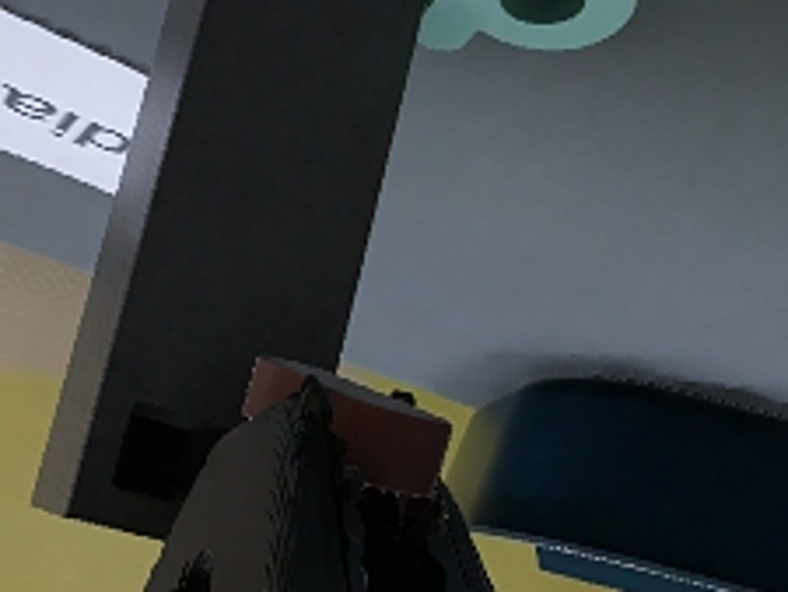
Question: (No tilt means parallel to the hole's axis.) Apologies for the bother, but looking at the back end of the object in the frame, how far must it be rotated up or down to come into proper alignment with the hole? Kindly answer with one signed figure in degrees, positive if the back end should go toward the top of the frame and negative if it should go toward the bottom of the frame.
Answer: +13°
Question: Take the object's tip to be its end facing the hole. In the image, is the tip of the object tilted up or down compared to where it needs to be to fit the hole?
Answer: up
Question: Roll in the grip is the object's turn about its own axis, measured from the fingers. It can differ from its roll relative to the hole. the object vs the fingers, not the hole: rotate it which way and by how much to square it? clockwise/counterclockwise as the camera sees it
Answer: clockwise, 7°
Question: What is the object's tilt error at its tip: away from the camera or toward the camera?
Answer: The tip is off by 4° away from the camera.
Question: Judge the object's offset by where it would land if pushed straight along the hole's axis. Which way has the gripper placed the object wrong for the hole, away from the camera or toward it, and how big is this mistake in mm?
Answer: Away from the camera, 4.1 mm.
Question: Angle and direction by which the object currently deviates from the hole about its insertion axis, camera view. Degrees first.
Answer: 4° counterclockwise
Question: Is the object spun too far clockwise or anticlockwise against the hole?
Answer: anticlockwise
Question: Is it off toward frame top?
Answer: Yes
